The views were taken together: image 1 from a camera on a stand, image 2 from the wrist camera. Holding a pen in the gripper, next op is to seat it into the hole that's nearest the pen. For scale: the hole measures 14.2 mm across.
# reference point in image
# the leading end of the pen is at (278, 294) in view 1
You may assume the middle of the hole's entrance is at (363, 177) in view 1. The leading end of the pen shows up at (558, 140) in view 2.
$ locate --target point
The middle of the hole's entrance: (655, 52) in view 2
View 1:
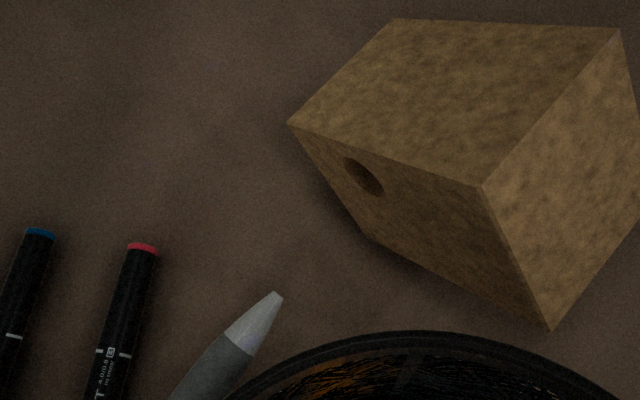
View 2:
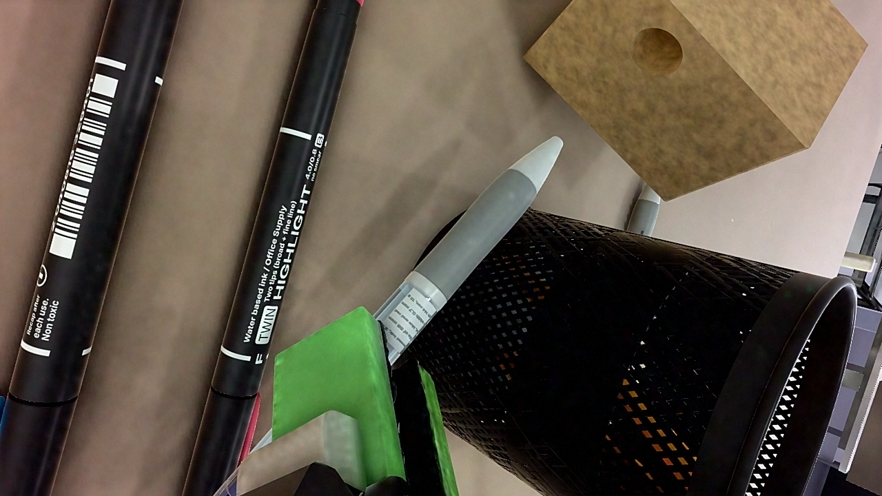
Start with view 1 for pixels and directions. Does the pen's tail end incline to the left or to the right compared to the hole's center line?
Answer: right
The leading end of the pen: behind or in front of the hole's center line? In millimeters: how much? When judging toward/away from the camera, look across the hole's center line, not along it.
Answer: behind, 8 mm
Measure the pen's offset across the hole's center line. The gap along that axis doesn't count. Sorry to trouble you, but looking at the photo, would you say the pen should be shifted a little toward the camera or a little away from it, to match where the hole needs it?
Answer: toward
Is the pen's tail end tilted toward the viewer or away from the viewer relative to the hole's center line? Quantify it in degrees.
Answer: away, 4°
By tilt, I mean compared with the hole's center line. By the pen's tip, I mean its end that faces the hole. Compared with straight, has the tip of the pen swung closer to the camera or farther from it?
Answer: closer
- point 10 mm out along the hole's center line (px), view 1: (336, 205)
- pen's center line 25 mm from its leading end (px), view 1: (213, 375)
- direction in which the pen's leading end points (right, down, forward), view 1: [0.62, -0.76, 0.16]
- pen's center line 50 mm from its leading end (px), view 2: (430, 284)
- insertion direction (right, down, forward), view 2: [0.61, -0.71, 0.35]
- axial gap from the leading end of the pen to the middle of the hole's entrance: 35 mm
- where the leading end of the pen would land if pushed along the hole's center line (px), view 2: (625, 60)
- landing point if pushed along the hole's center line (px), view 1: (369, 197)
